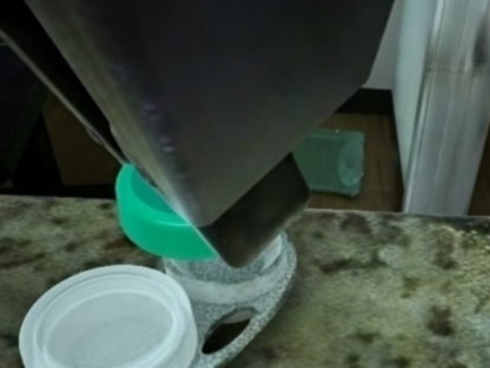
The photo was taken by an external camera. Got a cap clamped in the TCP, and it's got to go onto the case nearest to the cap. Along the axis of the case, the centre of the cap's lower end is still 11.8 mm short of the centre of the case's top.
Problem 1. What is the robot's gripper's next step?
Tilt the cap's upper end 3 degrees farther from the camera, pivoting on its lower end. Shift the cap 5 mm right and 2 mm farther from the camera. Then slide it straight on.

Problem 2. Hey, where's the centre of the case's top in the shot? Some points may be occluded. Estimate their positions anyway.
x=225, y=242

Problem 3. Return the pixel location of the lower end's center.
x=198, y=208

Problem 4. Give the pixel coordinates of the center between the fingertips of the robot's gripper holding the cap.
x=214, y=186

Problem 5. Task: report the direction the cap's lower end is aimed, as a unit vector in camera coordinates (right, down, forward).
[-0.09, 0.73, 0.68]

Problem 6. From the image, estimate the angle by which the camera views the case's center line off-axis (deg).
49 degrees

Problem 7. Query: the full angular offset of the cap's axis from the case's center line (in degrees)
3 degrees
